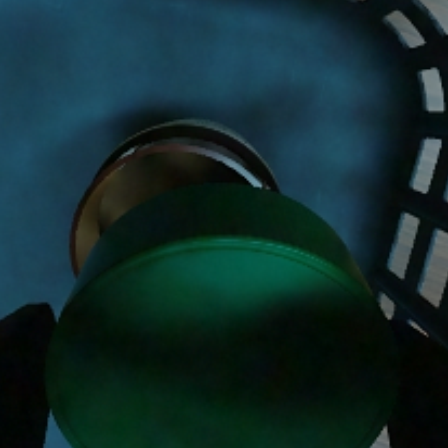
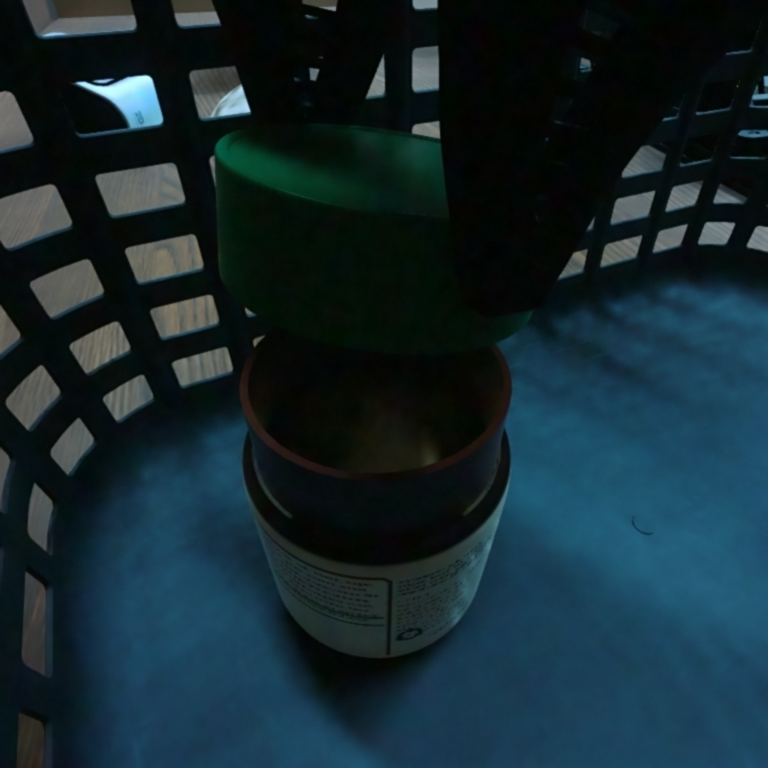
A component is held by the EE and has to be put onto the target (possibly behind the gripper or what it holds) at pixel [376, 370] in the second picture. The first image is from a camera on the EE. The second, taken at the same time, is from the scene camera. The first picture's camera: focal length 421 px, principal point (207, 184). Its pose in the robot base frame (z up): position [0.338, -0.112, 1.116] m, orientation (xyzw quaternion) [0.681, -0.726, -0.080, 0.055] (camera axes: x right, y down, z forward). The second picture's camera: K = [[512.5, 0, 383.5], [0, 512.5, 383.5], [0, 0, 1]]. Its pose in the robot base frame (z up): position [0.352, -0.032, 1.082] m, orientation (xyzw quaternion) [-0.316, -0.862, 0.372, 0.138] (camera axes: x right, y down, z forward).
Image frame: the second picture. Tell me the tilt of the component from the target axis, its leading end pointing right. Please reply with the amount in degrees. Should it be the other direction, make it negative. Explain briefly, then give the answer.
Leading end at (380, 271)
20 mm back along its center line: (392, 176)
If it were straight, that would be at (379, 180)
The difference has a component of 13.0 px right
At about 5.11 px/mm, that's 13.0 / 5.11 = 2.5 mm
Its tail end leans asin(2.5 / 20) = 7° that way, so its leading end points left
Final answer: -7
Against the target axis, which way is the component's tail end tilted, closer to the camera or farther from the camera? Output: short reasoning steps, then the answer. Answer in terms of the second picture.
Leading end at (380, 271)
20 mm back along its center line: (392, 176)
If it were straight, that would be at (379, 180)
The difference has a component of 5.1 px farther from the camera
At about 2.01 px/mm, that's 5.1 / 2.01 = 2.5 mm
Its tail end leans asin(2.5 / 20) = 7° that way, so its leading end points closer to the camera
Final answer: Farther
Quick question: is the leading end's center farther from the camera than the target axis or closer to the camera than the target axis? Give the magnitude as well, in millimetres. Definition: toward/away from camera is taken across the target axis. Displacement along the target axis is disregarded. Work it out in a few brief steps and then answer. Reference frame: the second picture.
The second picture: leading end at (380, 271), target at (376, 370)
The first picture: leading end at (218, 315), target at (176, 252)
Let g be the gap along the axis, d the offset away from the second picture's camera, and s the offset to the right in the second picture
s ≈ 1.0 mm
In the second picture it looks 22.0 mm out along the axis: 0.75 g + 0.67 d = 22.0
In the first picture it looks 13.9 mm across the axis (right is positive): 0.94 d - 0.33 s = 13.9
Solving: g = 15.8 mm, d = 15.1 mm
Final answer: 15.1 mm farther
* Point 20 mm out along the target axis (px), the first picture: (167, 283)
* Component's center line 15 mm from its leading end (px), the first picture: (220, 362)
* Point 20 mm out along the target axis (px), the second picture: (375, 293)
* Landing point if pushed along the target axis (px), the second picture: (380, 329)
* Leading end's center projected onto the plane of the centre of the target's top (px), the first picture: (219, 286)
